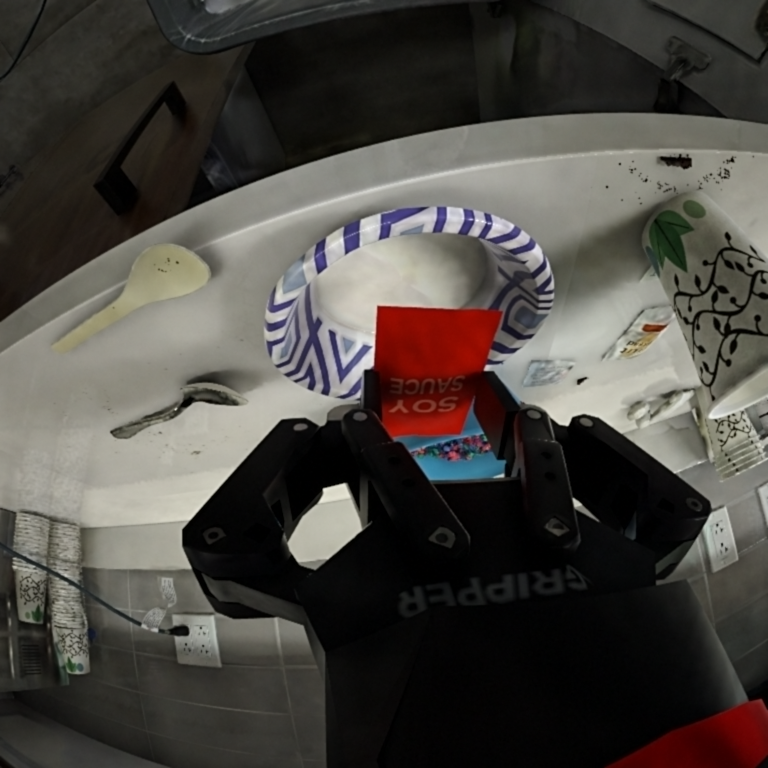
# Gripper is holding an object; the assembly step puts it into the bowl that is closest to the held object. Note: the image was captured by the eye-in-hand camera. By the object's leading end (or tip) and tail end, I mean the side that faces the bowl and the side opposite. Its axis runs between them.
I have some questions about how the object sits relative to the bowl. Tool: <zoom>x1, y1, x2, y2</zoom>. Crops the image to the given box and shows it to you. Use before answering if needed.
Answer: <zoom>200, 50, 660, 510</zoom>
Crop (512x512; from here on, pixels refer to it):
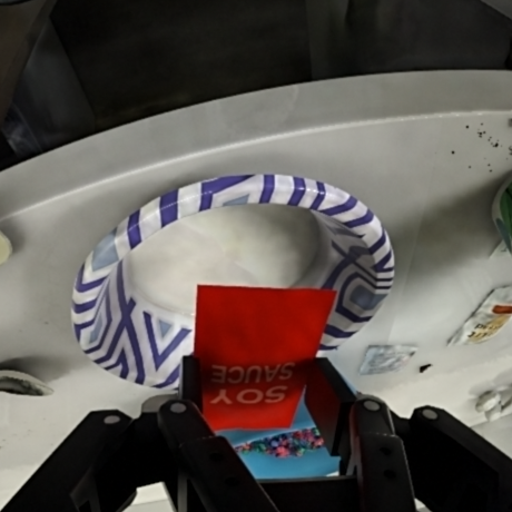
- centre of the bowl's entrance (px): (240, 315)
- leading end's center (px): (252, 370)
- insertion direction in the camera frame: [-0.15, -0.88, 0.46]
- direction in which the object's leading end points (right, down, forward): [-0.04, -0.78, 0.63]
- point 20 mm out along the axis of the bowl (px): (249, 353)
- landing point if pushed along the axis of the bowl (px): (236, 300)
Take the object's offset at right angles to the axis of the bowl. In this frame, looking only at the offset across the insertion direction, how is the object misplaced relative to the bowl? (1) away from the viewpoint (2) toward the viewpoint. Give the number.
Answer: 2
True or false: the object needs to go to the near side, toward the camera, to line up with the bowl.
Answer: False
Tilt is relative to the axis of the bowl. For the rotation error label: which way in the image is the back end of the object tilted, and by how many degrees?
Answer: Left, 3.8°
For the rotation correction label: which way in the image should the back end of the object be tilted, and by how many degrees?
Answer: Right, 3.8°
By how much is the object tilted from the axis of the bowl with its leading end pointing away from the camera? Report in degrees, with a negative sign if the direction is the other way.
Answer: 12.1
